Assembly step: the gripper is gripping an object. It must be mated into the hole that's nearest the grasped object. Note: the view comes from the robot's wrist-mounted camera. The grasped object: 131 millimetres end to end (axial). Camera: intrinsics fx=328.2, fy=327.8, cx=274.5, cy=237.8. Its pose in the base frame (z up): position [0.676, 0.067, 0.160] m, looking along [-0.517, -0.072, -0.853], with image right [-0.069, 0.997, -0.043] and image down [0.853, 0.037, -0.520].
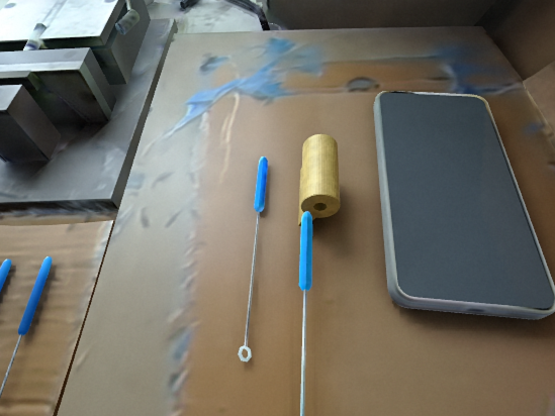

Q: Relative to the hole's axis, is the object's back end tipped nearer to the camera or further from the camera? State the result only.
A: nearer
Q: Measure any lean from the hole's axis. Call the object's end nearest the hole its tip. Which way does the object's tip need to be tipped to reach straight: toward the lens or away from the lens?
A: Toward the lens, by 4°.
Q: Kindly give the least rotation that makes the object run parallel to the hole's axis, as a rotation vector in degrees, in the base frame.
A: [0, 4, 0]
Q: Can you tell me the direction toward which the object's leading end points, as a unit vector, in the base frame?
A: [-1.00, 0.00, -0.06]
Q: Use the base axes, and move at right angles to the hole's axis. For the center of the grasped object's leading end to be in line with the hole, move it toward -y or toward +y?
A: +y
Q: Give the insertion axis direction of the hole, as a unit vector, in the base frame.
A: [-1.00, 0.00, 0.00]
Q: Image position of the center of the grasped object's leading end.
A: (307, 213)
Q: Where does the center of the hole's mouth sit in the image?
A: (320, 206)
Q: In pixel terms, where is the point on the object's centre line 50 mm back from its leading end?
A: (304, 299)
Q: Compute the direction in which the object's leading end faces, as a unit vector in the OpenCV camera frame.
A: [0.08, -0.82, 0.57]
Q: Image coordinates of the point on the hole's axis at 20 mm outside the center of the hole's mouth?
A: (320, 238)
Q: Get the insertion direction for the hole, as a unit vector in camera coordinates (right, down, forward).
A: [0.07, -0.85, 0.52]
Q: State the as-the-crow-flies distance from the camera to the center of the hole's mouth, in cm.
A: 17.9 cm
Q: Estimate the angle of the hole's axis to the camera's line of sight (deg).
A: 53 degrees
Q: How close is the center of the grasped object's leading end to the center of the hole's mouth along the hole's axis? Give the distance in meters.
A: 0.004 m
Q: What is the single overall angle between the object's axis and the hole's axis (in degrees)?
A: 4 degrees
